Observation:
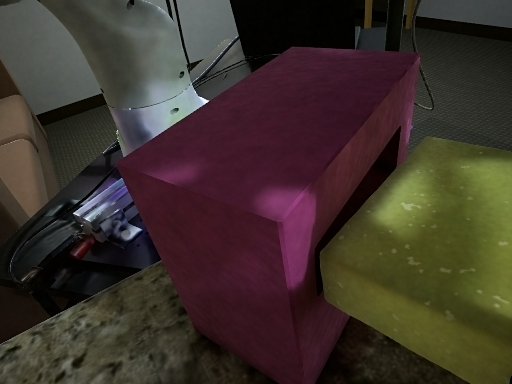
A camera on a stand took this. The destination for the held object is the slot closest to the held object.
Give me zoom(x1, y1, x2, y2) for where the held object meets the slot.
zoom(202, 20, 512, 330)
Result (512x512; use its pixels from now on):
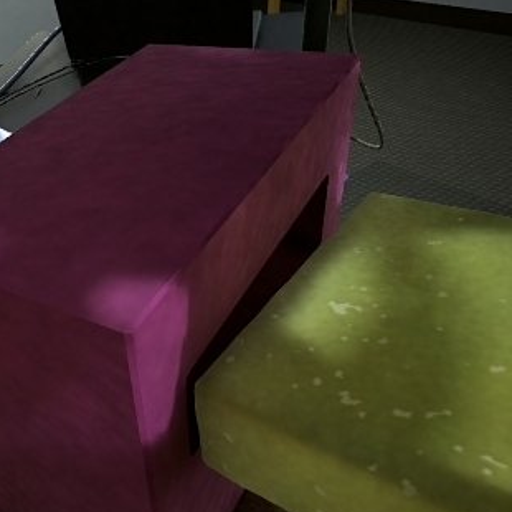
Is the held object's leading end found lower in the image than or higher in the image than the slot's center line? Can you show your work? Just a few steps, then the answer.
Leading end at (291, 311), slot at (268, 298)
Gap along the axis ≈ 4.7 mm
Pushed straight in, it lands at (268, 304)
Its miss has a component of 6.4 px toward the bottom of the picture
Scale that way ≈ 5.01 px/mm
Offset = 6.4 / 5.01 = 1.3 mm
Final answer: Lower
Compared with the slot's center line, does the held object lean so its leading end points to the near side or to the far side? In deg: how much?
Far side, 8°
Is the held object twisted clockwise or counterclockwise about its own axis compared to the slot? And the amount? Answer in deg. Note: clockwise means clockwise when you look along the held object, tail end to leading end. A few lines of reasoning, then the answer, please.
Across its leading end, its midline runs from (290, 349) to (292, 269)
Matched to the slot, that would run from (290, 349) to (291, 269)
So it's rolled about 0°
Final answer: 0°
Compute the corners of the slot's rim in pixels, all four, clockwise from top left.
(329, 170), (320, 248), (190, 461), (184, 378)
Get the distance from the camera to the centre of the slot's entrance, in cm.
12.1 cm
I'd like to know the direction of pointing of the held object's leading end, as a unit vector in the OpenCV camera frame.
[-0.72, -0.29, 0.63]
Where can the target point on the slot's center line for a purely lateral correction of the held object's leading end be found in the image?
(291, 304)
